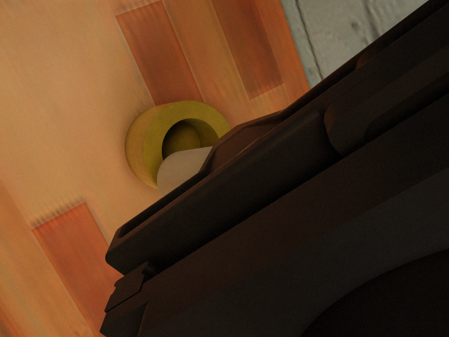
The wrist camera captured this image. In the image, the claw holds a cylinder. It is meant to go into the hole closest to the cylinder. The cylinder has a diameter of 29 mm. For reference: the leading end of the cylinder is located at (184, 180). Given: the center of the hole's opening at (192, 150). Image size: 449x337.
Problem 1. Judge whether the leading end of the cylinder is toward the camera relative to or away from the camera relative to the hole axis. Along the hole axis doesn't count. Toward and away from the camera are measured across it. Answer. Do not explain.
toward

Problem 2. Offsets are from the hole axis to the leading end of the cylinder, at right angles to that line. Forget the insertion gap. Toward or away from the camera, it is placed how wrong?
Too much toward the camera

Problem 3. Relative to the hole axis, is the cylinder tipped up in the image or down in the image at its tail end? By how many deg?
up, 7°

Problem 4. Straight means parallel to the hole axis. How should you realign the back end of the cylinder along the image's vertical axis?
Tilt it down

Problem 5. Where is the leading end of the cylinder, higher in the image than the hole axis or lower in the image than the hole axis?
lower

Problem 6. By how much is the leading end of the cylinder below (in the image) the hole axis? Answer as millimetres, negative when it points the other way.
16

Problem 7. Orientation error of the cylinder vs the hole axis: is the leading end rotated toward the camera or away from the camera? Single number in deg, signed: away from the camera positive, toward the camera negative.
-2

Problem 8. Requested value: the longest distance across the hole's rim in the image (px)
63 px

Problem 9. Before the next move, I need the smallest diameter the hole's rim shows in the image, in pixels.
58 px

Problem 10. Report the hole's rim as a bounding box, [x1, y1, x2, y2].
[161, 118, 220, 181]

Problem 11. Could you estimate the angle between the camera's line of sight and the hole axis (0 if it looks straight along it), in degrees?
22°

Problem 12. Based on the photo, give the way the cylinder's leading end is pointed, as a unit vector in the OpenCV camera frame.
[-0.50, 0.02, 0.86]

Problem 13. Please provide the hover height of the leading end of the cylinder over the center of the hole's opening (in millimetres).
4 mm

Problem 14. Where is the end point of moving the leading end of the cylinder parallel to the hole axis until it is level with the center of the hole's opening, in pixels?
(181, 179)

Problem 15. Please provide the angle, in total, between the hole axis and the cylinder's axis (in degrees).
7°
